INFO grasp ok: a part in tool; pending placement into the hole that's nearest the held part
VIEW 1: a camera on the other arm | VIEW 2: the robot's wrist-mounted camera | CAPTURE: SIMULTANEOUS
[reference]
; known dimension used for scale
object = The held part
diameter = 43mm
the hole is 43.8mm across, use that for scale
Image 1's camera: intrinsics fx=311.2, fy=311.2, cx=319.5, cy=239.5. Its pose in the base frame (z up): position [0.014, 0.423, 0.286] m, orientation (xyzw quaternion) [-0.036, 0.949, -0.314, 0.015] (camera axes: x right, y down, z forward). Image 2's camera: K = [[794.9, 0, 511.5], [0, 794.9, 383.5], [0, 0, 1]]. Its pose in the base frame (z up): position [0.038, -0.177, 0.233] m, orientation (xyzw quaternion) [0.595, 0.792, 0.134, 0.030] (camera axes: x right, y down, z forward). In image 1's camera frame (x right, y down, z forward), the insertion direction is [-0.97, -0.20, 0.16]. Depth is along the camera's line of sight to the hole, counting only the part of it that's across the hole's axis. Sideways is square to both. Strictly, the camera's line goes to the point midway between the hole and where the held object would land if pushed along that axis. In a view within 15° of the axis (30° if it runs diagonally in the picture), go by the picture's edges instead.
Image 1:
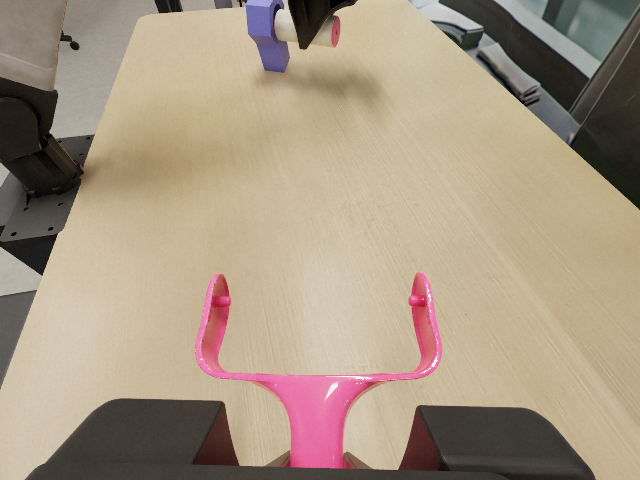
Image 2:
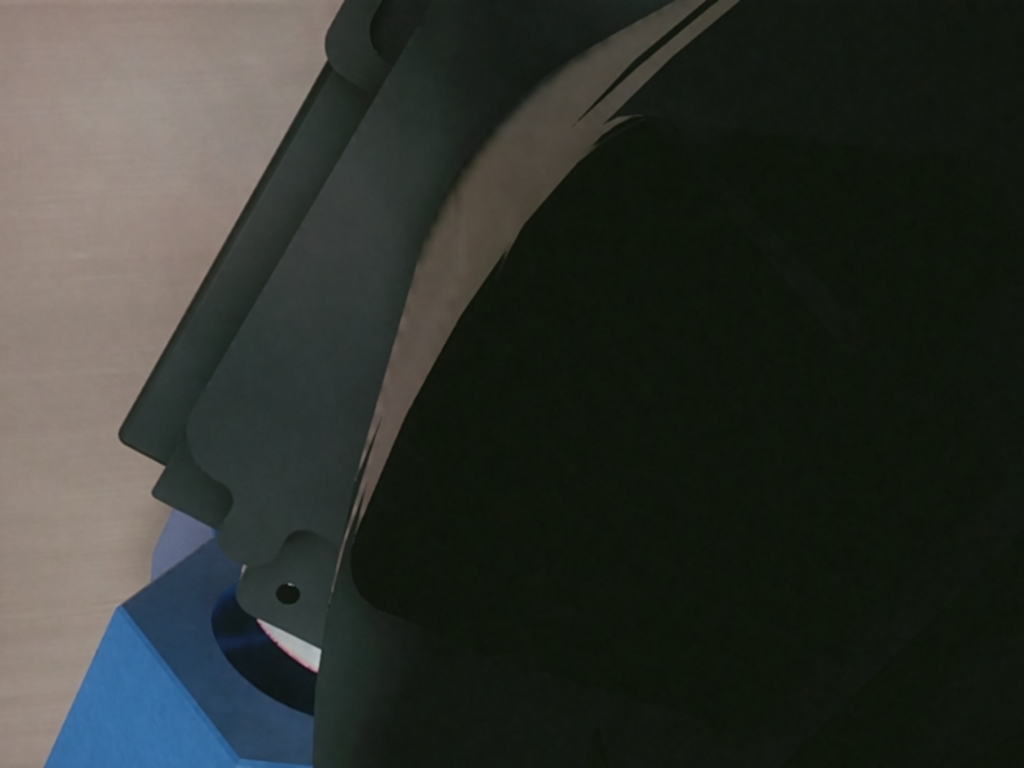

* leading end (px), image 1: [279, 25]
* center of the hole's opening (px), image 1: [277, 20]
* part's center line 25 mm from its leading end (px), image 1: [293, 26]
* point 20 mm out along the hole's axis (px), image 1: [289, 21]
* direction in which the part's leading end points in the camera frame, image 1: [-0.93, -0.27, 0.23]
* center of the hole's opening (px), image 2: [320, 642]
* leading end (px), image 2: [334, 616]
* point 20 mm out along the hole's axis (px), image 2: [362, 559]
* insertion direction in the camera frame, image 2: [-0.46, 0.87, 0.17]
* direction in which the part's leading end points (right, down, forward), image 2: [-0.55, 0.82, 0.17]
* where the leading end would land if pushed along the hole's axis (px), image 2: [328, 626]
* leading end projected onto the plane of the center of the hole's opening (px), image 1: [278, 24]
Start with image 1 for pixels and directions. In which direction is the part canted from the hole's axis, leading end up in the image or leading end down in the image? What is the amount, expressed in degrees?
1° up
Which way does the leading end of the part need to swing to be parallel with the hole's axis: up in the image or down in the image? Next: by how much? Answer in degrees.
1° down
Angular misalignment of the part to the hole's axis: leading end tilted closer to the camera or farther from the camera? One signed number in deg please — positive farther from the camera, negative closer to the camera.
+6
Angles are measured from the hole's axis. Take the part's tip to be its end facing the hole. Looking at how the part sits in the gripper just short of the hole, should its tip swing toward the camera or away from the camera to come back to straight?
Its tip should swing 6° toward the camera.
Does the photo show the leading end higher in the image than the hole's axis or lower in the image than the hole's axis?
lower
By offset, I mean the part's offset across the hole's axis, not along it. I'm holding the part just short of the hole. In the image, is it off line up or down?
down
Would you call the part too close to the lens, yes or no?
No
